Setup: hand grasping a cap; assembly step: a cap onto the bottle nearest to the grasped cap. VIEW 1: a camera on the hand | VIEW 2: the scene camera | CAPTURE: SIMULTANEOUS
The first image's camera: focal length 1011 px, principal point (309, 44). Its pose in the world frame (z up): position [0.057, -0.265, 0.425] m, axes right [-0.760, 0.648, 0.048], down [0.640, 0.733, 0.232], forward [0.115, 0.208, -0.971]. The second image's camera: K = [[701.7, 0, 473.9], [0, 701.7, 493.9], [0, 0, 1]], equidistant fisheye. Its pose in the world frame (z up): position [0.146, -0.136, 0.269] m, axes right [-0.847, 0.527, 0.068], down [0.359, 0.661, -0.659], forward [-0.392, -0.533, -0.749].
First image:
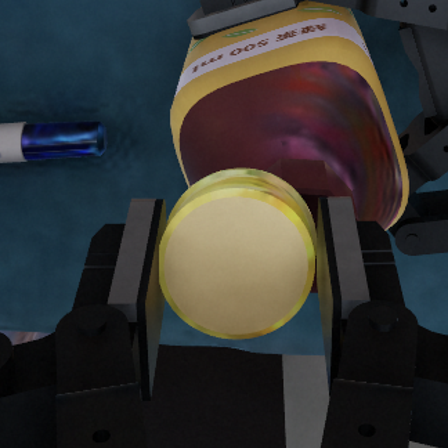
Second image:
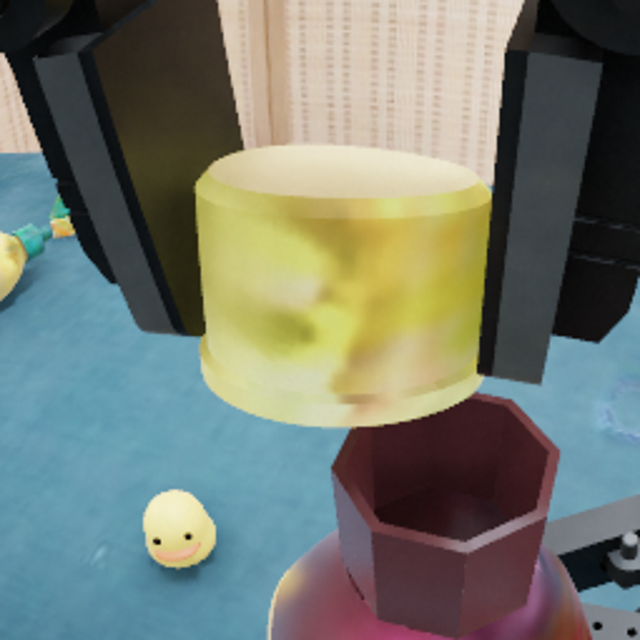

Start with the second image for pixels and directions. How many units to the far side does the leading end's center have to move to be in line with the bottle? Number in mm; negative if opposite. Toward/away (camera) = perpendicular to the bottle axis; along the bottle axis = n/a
-7.6
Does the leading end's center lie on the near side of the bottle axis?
No
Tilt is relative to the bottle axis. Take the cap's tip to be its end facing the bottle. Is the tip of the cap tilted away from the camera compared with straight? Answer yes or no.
no
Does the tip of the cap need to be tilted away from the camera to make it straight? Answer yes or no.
yes
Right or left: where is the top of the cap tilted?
right
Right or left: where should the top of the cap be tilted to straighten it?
left
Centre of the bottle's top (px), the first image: (301, 241)
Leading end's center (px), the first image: (240, 241)
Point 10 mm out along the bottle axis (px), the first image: (303, 260)
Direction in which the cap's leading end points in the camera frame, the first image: [-0.05, -0.02, 1.00]
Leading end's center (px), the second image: (343, 359)
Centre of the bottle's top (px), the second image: (448, 458)
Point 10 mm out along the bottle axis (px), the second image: (452, 395)
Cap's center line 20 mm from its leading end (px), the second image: (347, 191)
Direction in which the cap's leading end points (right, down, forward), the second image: [-0.10, 0.80, 0.59]
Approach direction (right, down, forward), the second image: [-0.07, 0.66, 0.75]
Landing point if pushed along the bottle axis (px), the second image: (347, 417)
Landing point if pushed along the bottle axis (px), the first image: (241, 224)
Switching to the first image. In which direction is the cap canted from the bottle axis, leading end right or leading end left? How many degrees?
0 deg
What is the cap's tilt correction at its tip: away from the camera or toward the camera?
The tip needs 12° toward the camera.
